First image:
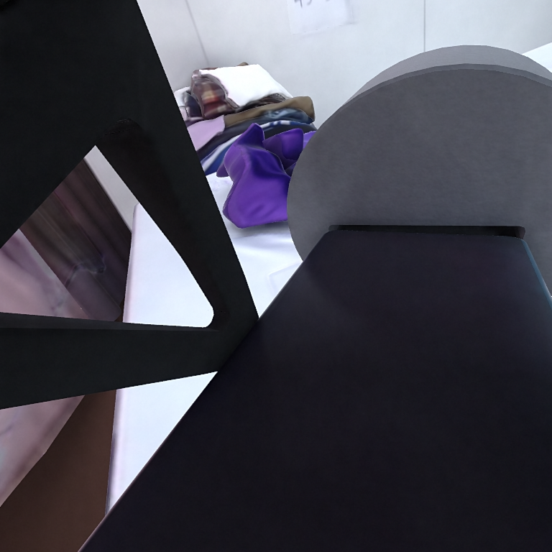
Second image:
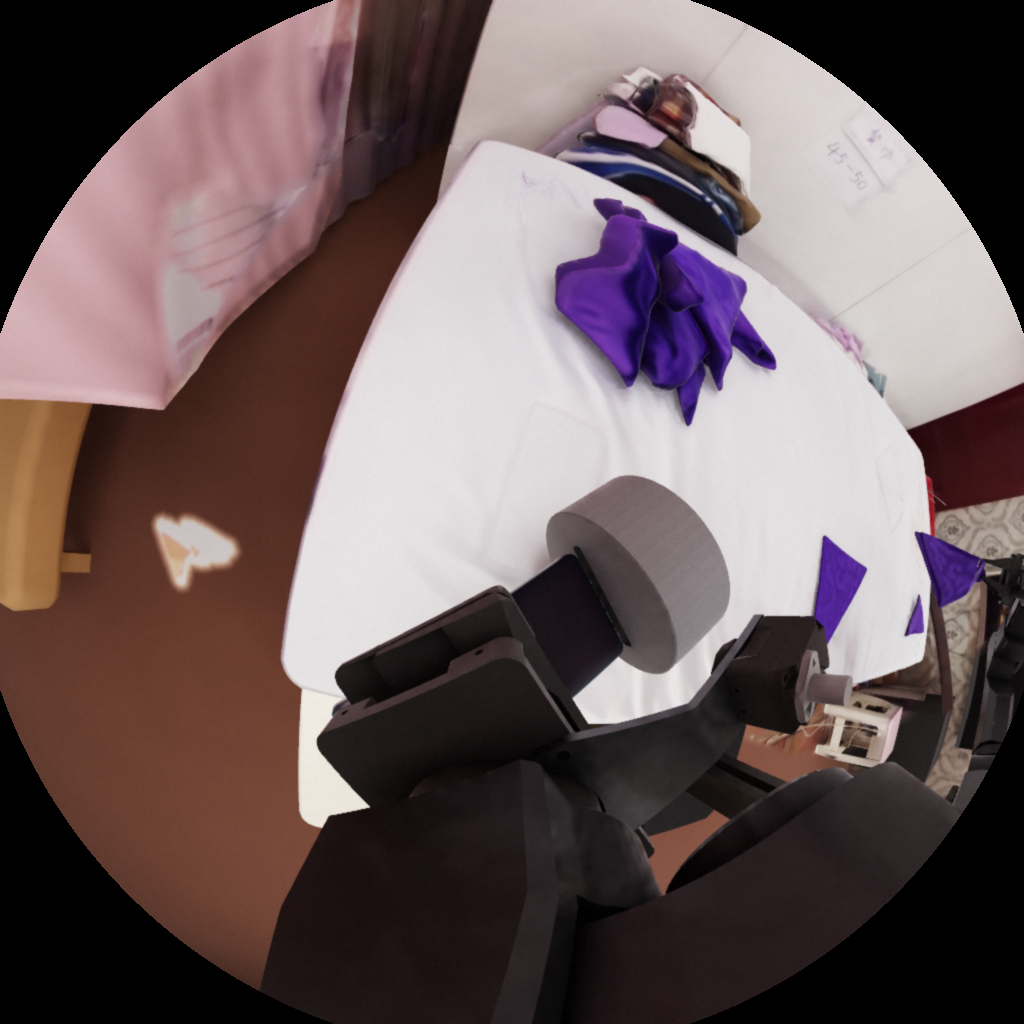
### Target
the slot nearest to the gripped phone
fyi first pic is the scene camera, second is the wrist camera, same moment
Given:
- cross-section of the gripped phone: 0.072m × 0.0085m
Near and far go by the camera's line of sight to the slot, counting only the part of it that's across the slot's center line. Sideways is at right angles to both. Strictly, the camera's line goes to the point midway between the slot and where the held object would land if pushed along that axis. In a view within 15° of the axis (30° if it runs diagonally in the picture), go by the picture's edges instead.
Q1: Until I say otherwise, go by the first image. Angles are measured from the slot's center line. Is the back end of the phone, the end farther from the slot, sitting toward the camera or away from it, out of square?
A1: Toward the camera
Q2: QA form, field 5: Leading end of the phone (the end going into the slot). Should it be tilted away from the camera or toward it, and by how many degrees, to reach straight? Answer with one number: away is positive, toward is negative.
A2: -8°
